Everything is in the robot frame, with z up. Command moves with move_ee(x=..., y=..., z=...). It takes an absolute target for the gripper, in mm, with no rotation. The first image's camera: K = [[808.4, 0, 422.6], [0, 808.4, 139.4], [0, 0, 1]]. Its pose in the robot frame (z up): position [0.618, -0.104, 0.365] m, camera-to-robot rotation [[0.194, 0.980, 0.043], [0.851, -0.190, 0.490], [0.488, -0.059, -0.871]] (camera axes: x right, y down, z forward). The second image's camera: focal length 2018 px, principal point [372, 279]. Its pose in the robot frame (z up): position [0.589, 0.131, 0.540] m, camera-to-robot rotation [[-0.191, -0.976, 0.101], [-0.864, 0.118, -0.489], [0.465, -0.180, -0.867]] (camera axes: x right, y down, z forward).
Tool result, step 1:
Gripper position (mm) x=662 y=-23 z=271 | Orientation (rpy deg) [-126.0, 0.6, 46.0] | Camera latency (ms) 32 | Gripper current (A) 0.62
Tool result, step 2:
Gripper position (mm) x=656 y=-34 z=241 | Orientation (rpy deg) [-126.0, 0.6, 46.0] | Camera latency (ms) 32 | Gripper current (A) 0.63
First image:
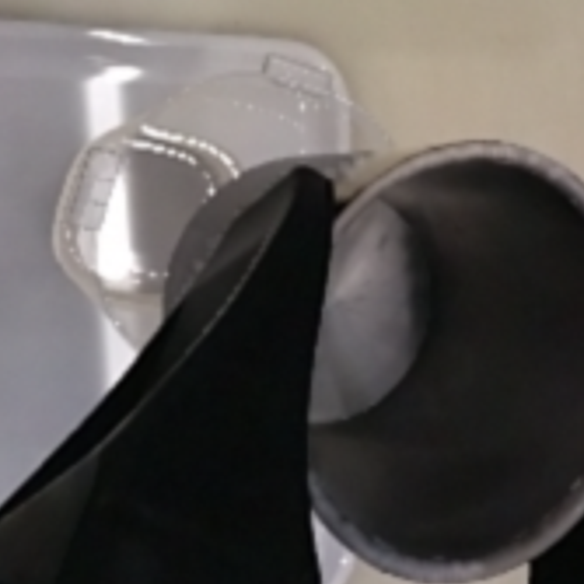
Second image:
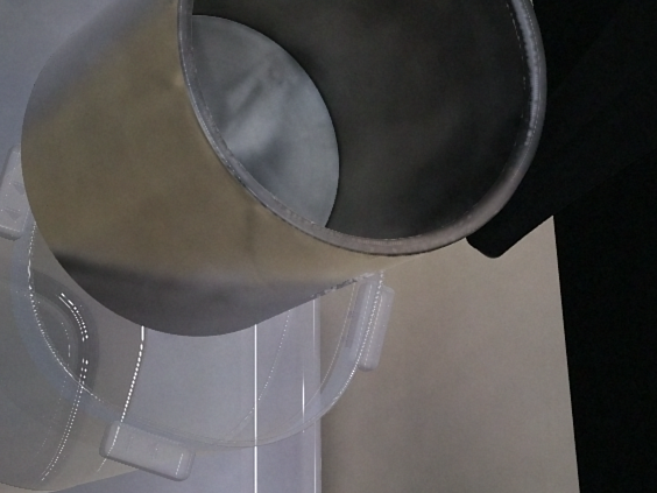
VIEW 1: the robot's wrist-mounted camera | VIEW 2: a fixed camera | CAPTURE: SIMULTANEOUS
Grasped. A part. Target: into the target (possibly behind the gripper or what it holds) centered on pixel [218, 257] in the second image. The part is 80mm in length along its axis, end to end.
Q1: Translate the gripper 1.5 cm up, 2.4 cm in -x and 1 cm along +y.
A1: move_ee(x=632, y=-24, z=256)
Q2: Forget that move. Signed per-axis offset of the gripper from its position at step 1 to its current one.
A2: x=-6 y=-11 z=-30
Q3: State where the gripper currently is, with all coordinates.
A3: x=656 y=-34 z=241
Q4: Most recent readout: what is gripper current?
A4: 0.63 A
